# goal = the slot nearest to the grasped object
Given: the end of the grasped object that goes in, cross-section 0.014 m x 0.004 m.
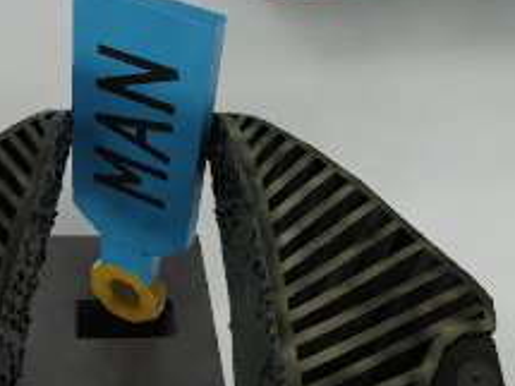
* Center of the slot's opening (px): (124, 318)
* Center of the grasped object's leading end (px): (126, 311)
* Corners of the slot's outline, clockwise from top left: (73, 300), (171, 298), (177, 336), (74, 339)
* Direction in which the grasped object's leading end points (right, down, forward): [-0.06, 0.78, 0.63]
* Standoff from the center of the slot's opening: 2 mm
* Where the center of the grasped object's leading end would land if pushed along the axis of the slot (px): (125, 316)
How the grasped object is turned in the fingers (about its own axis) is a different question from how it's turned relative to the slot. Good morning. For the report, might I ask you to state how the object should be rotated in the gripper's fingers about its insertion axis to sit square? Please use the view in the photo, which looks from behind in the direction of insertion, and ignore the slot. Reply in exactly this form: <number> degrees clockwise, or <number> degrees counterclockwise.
28 degrees counterclockwise
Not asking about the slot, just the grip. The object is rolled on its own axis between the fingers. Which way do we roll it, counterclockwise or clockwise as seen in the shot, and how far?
Counterclockwise, 28°
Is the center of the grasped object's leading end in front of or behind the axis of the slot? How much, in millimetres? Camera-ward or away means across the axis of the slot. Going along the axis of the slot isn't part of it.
Behind, 1 mm
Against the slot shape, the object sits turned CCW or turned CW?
CW
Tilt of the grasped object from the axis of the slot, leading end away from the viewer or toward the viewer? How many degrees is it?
Toward, 1°
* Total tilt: 1°
